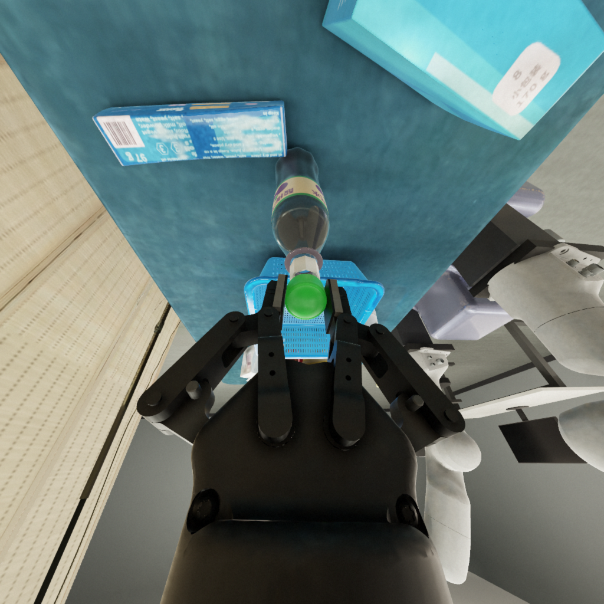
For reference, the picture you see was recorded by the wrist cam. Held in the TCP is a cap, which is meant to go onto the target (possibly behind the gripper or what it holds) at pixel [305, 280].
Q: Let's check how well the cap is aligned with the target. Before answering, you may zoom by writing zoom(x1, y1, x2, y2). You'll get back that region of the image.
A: zoom(250, 240, 350, 340)
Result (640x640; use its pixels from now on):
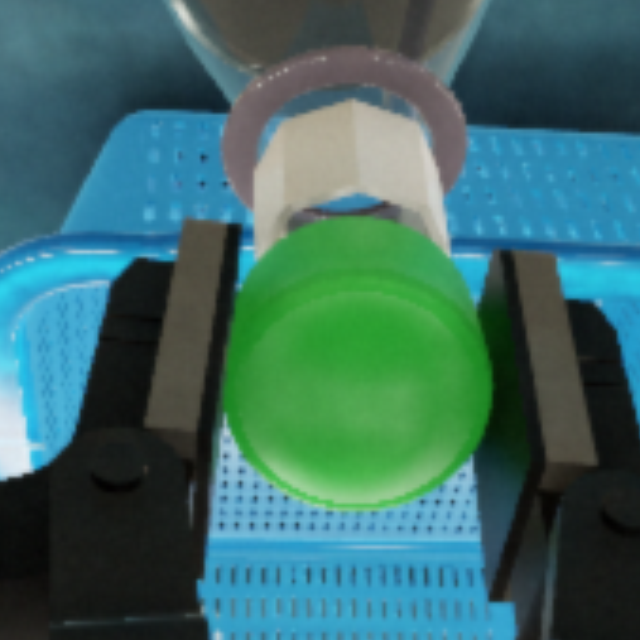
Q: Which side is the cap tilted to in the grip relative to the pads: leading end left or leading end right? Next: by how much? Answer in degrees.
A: 0 degrees
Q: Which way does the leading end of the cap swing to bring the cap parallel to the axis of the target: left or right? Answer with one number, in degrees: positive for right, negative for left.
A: 0
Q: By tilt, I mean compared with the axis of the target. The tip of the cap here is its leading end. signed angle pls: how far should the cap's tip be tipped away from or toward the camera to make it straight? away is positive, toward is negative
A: -26°
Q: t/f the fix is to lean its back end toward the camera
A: false
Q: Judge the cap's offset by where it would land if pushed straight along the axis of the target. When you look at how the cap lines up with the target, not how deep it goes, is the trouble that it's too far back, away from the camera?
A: Yes
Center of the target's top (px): (353, 257)
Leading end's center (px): (354, 333)
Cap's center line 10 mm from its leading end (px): (356, 367)
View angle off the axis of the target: 46 degrees
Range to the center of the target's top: 17.0 cm
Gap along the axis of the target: 11.5 mm
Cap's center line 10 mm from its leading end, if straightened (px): (358, 396)
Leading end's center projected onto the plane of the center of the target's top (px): (349, 266)
